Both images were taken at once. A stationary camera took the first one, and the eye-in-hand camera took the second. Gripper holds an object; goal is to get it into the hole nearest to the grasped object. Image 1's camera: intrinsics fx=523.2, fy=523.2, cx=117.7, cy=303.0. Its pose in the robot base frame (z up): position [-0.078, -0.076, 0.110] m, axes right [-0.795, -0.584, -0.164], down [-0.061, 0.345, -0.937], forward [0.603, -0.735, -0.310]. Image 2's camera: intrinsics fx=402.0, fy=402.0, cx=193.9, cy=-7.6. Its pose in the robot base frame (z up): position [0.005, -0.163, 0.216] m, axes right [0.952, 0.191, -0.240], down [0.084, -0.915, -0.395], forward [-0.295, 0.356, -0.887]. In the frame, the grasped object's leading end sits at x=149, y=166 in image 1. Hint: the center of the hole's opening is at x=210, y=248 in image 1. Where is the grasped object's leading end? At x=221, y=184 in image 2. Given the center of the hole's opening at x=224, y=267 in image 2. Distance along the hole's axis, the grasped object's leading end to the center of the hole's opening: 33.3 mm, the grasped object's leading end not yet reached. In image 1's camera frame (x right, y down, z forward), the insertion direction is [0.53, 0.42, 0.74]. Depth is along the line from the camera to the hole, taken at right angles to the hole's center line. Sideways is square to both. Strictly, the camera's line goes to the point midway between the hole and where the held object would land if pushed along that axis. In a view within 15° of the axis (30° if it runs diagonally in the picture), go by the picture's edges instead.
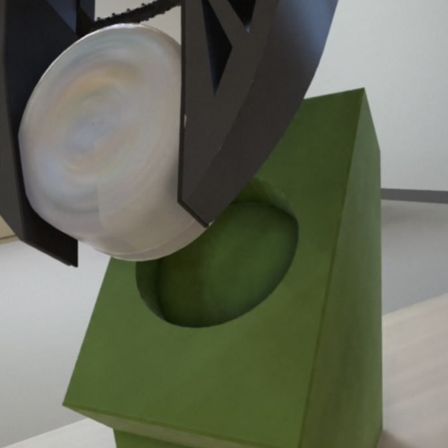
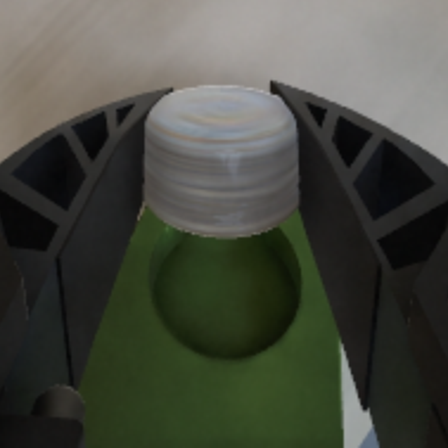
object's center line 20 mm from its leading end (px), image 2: x=220, y=110
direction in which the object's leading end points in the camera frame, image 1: [0.53, 0.14, 0.84]
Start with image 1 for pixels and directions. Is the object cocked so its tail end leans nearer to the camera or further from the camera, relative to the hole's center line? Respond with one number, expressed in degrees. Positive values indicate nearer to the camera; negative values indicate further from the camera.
+14.9
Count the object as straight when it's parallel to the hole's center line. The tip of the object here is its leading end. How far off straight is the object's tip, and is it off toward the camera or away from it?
14.9°, away from the camera
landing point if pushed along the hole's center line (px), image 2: x=222, y=269
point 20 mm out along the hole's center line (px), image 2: x=223, y=218
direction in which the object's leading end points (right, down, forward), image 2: [0.02, 1.00, 0.09]
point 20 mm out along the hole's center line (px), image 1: x=175, y=204
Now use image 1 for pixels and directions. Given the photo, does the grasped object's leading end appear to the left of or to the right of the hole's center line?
right
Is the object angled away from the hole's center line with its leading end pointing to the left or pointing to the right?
right
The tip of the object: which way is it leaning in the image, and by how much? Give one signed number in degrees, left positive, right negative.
-8.9°
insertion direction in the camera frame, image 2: [0.04, 0.92, 0.38]
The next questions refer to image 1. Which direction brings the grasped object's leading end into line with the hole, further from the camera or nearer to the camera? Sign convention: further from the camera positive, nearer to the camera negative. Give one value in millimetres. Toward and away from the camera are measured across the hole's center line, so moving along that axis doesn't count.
-0.3
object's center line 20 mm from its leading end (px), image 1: x=95, y=125
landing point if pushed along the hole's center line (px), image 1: x=211, y=245
